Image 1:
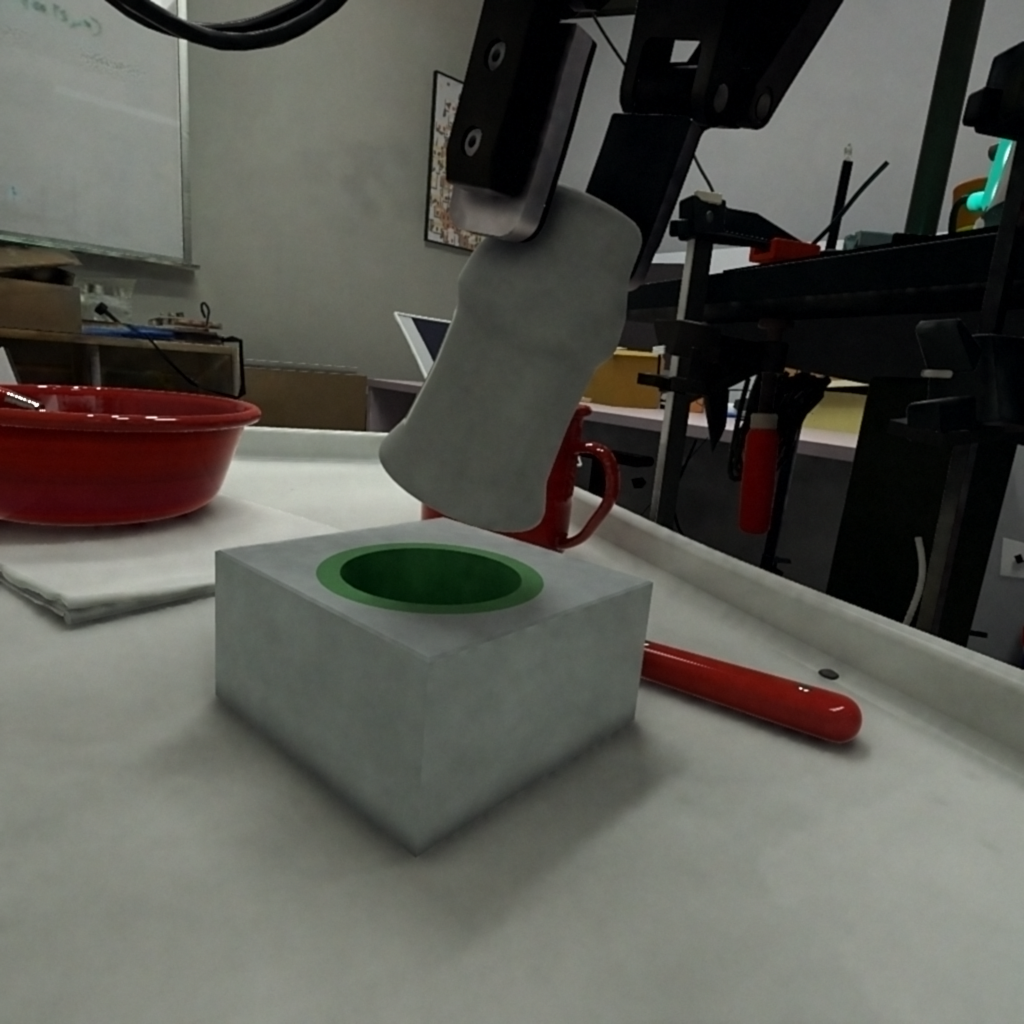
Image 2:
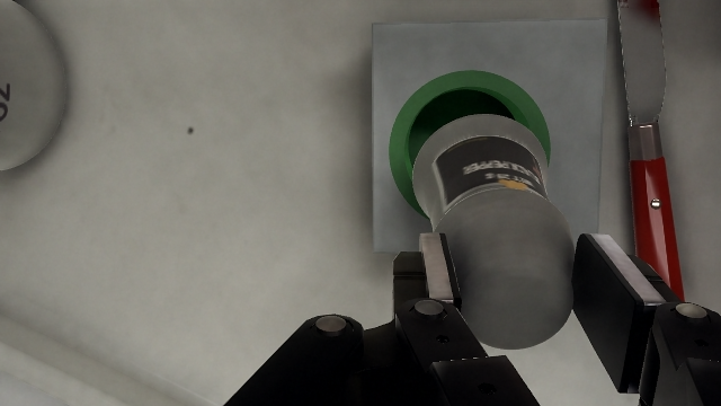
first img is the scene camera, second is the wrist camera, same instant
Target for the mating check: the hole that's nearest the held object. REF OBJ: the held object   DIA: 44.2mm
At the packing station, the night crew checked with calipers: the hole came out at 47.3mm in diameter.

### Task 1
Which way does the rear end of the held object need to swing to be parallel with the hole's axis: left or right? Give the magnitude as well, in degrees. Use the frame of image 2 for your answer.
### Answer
Left, 4°

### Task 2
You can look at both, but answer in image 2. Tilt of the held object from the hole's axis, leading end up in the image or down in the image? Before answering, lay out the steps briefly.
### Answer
Leading end at (478, 174)
50 mm back along its center line: (502, 262)
If it were straight, that would be at (491, 194)
The difference has a component of 70.4 px down in the image
At about 3.75 px/mm, that's 70.4 / 3.75 = 18.8 mm
Its rear end leans asin(18.8 / 50) = 22° that way, so its leading end points up in the image
So: Up

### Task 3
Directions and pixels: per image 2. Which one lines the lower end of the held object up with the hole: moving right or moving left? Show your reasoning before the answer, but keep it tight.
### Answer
Leading end at (478, 174), hole at (468, 151)
Gap along the axis ≈ 24.9 mm
Pushed straight in, it lands at (474, 168)
Its miss has a component of 6.2 px right
Scale that way ≈ 2.74 px/mm
Offset = 6.2 / 2.74 = 2.3 mm
So: Left

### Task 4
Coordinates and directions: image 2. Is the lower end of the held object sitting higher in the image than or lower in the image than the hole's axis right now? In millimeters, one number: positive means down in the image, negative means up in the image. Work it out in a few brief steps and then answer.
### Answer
Leading end at (478, 174), hole at (468, 151)
Gap along the axis ≈ 24.9 mm
Pushed straight in, it lands at (474, 168)
Its miss has a component of 16.5 px down in the image
Scale that way ≈ 2.71 px/mm
Offset = 16.5 / 2.71 = 6.1 mm
So: 6.1
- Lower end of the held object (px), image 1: (461, 483)
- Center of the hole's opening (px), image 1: (432, 572)
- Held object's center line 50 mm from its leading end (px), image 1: (546, 294)
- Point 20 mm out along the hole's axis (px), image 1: (437, 498)
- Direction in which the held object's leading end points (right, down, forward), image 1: [-0.41, 0.83, 0.38]
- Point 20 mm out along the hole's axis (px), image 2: (471, 155)
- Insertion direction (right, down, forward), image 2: [0.11, -0.14, 0.98]
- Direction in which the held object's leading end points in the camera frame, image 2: [0.03, -0.50, 0.86]
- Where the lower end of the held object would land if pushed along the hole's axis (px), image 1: (454, 577)

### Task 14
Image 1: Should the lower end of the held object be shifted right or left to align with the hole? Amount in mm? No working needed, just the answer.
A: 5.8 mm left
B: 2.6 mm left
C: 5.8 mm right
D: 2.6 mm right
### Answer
A

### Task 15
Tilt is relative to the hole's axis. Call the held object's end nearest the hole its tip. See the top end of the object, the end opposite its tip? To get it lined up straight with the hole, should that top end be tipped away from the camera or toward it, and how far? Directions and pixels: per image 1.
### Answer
Away from the camera, 13 degrees.

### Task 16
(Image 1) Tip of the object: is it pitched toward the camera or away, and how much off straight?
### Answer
Away, 13°
